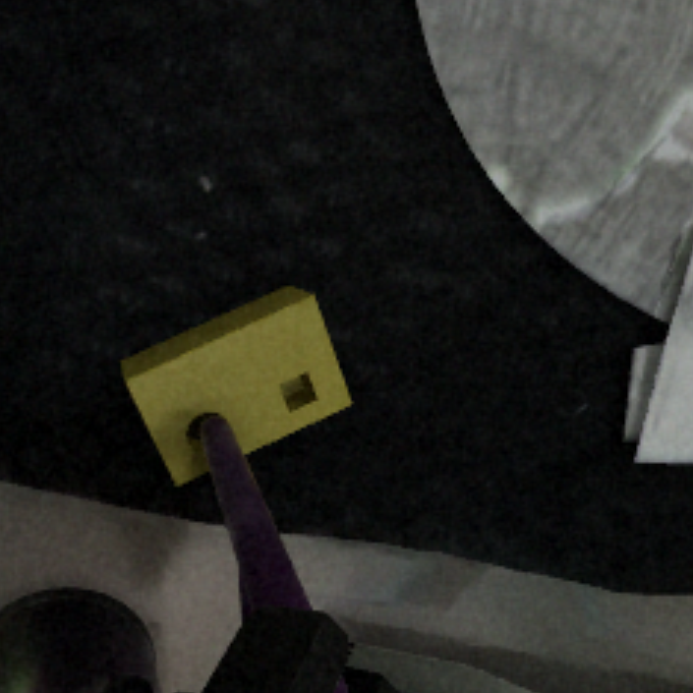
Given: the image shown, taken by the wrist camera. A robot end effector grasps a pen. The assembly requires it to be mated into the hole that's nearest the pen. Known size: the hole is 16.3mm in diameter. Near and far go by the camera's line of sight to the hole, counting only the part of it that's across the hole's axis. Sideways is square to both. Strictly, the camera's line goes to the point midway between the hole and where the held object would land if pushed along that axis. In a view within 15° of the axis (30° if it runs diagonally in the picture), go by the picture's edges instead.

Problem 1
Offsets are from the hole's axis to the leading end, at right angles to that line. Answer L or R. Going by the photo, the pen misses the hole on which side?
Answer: R
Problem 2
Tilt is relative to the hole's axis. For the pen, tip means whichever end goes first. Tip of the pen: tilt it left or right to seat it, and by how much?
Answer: Left by 4°
